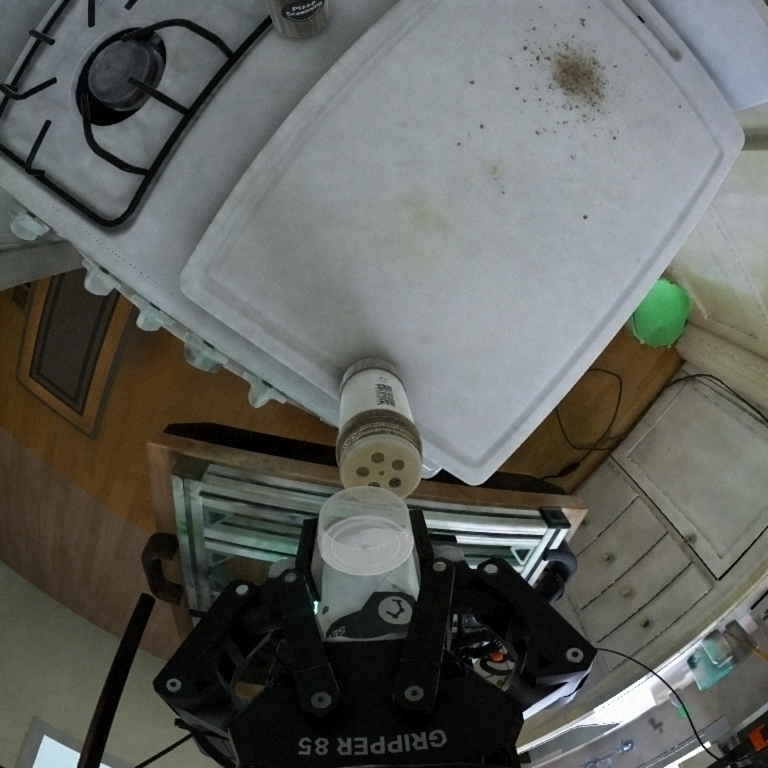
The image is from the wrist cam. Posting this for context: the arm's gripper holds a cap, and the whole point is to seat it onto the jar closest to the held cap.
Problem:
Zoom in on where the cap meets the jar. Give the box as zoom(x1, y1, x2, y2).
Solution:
zoom(250, 410, 460, 620)
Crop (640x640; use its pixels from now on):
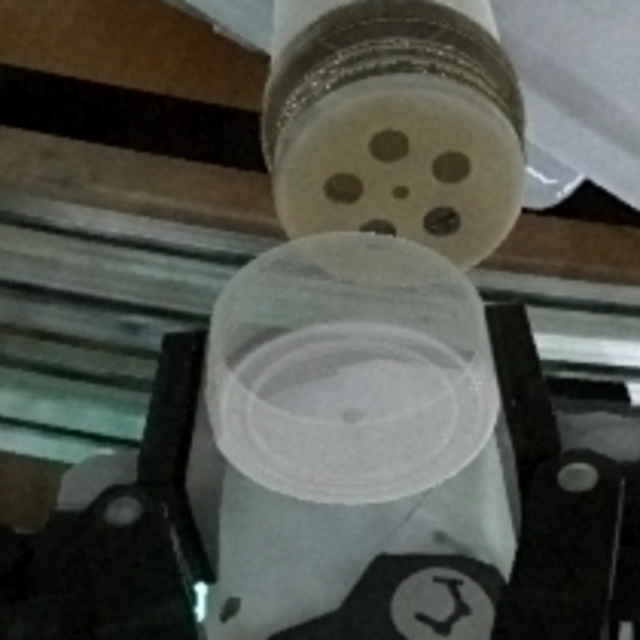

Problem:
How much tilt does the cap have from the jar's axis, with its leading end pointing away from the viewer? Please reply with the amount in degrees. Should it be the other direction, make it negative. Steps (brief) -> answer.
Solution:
If it were straight, the cap would be seen about 42° from end-on
It's seen about 45° from end-on
Its rear end leans 45 - 42 = 3° away from the viewer, so its leading end points toward the viewer
Final answer: -3

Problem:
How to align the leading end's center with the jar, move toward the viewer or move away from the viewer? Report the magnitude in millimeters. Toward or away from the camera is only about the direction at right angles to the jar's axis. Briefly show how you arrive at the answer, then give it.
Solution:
Leading end at (348, 335), jar at (401, 193)
Gap along the axis ≈ 8.0 mm
Pushed straight on, it lands at (347, 303)
Its miss has a component of 104.9 px away from the viewer
Scale that way ≈ 4.89 px/mm
Offset = 104.9 / 4.89 = 21.5 mm
Final answer: toward, 21.5 mm
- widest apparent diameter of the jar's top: 255 px
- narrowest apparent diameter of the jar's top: 204 px
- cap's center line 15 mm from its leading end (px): (351, 404)
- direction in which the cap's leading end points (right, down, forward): [-0.07, -0.42, 0.90]
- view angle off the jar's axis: 36 degrees
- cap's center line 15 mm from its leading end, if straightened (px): (352, 401)
